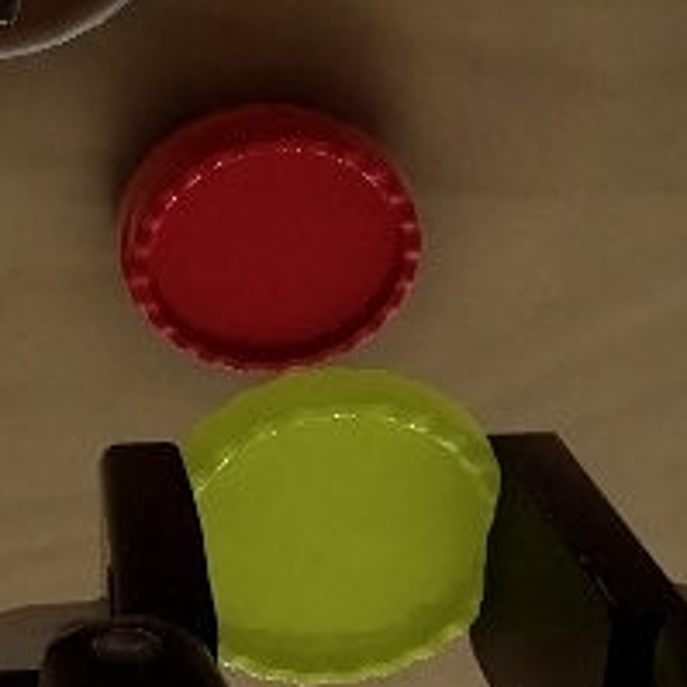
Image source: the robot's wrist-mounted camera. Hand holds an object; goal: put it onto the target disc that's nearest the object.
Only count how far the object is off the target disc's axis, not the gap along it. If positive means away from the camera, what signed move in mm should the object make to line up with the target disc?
+3.7 mm
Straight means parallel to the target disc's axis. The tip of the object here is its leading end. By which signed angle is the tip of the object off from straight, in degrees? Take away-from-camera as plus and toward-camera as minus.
+6.4°
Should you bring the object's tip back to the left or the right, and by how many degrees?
The right, 2.4°
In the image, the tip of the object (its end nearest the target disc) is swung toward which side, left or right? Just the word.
left
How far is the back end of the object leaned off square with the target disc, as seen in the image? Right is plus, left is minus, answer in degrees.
2.4°
